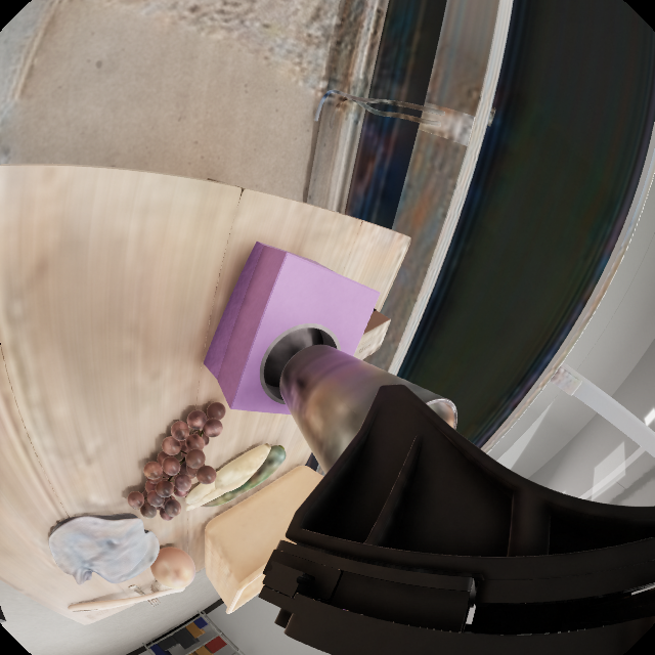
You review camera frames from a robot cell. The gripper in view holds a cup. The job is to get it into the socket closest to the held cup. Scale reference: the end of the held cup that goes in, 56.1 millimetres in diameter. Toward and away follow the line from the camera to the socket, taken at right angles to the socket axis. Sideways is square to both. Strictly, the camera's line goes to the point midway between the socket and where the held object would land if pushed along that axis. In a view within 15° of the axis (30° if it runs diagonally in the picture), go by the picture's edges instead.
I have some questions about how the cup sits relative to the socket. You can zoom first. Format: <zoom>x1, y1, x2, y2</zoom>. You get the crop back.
<zoom>260, 320, 400, 460</zoom>
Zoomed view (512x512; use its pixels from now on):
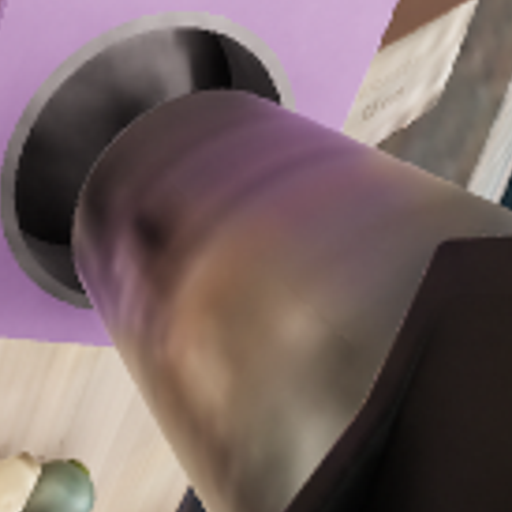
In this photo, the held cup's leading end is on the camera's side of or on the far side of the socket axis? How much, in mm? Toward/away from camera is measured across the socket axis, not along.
far side, 9.3 mm
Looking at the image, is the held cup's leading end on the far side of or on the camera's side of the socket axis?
far side
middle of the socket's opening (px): x=156, y=170
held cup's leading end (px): x=187, y=206
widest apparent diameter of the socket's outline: 301 px
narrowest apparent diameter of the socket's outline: 236 px
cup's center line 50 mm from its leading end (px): x=339, y=347
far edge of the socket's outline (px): x=233, y=246
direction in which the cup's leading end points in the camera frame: [-0.53, -0.34, 0.78]
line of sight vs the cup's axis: 42°
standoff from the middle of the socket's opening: 3.1 mm
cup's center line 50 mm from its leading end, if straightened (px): x=334, y=349
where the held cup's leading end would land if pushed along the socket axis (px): x=180, y=199
